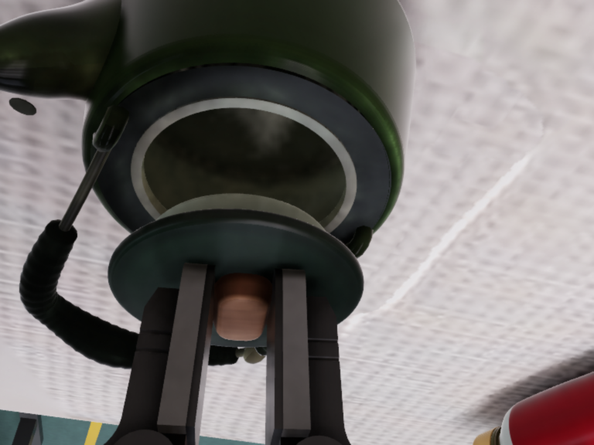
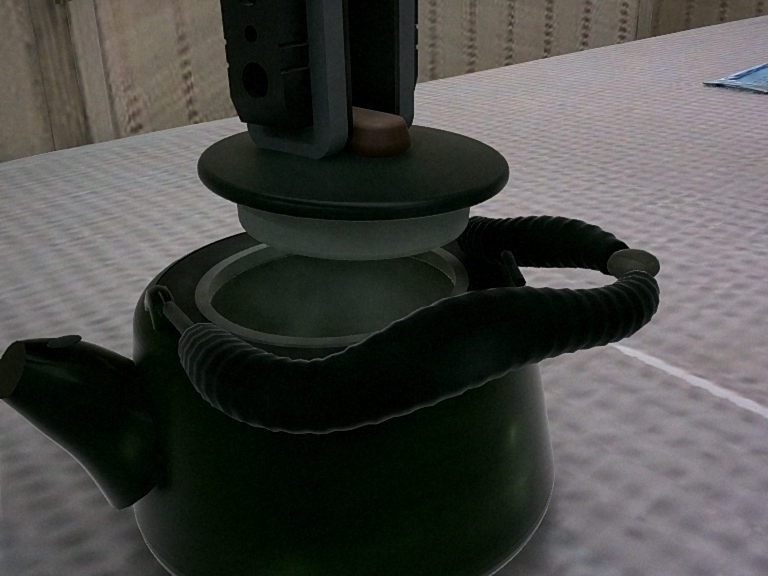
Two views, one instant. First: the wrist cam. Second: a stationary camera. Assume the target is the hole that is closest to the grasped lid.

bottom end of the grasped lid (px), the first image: (240, 249)
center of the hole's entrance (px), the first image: (244, 189)
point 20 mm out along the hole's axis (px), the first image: (237, 248)
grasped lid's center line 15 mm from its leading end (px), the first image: (237, 300)
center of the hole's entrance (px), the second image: (332, 278)
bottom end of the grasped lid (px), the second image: (354, 217)
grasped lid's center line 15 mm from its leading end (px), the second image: (354, 146)
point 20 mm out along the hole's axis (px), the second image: (326, 190)
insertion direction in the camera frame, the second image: [0.04, 0.91, 0.42]
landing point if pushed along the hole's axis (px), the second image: (357, 284)
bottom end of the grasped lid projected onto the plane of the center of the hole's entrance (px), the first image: (245, 205)
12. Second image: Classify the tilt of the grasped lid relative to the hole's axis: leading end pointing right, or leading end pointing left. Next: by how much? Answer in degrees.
4 degrees left
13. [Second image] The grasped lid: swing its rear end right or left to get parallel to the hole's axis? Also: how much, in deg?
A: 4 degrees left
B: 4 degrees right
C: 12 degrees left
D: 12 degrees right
A
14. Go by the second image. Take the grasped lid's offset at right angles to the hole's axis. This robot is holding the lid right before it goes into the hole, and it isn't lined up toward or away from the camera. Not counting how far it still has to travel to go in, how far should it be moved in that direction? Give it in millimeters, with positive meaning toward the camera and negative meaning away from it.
-4 mm
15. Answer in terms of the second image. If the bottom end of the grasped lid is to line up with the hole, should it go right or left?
left
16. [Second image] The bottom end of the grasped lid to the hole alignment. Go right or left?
left
